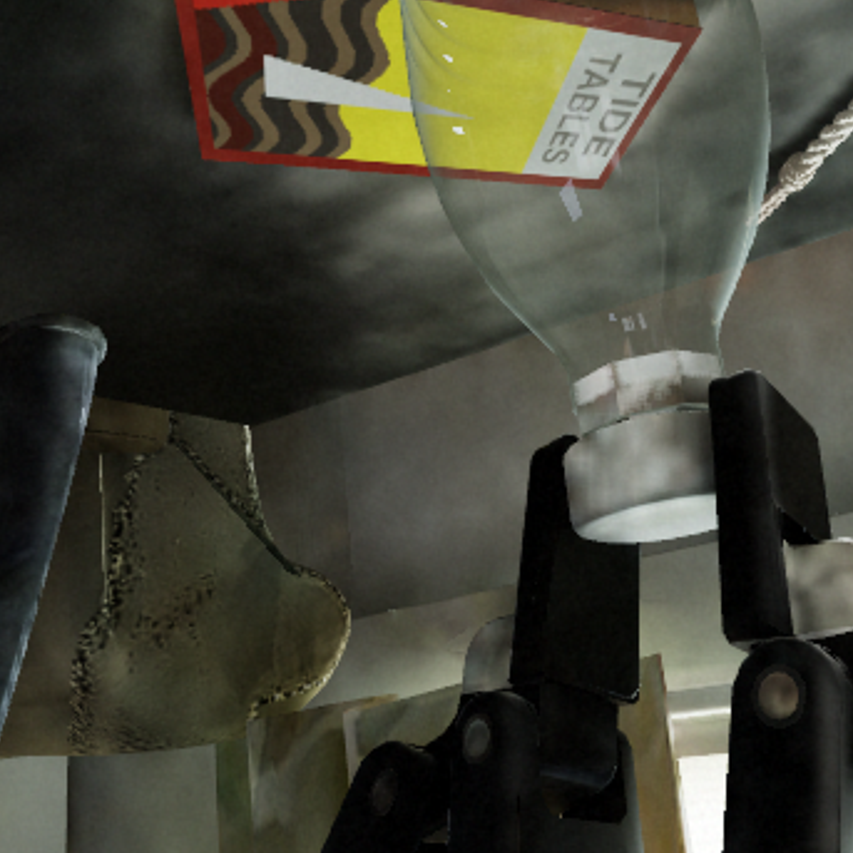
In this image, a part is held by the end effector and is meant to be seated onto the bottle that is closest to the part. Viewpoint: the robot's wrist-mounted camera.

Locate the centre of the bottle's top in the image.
(655, 427)

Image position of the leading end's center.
(657, 446)

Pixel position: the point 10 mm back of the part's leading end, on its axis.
(669, 508)

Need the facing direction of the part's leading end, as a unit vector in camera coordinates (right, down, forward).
[-0.15, -0.92, 0.36]

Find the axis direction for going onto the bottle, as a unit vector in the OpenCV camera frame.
[-0.17, -0.95, 0.26]

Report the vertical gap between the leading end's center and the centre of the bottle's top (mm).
3 mm

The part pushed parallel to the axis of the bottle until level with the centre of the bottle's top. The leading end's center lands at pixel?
(653, 425)

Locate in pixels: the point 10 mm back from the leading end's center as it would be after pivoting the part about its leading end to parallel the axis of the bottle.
(670, 510)

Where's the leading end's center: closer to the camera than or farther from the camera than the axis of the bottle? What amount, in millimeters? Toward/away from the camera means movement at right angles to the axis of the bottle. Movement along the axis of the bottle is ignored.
Closer, 2 mm

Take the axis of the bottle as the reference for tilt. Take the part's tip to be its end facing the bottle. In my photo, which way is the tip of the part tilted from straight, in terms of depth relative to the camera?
Away from the camera

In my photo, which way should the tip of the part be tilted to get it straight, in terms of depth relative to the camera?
Toward the camera
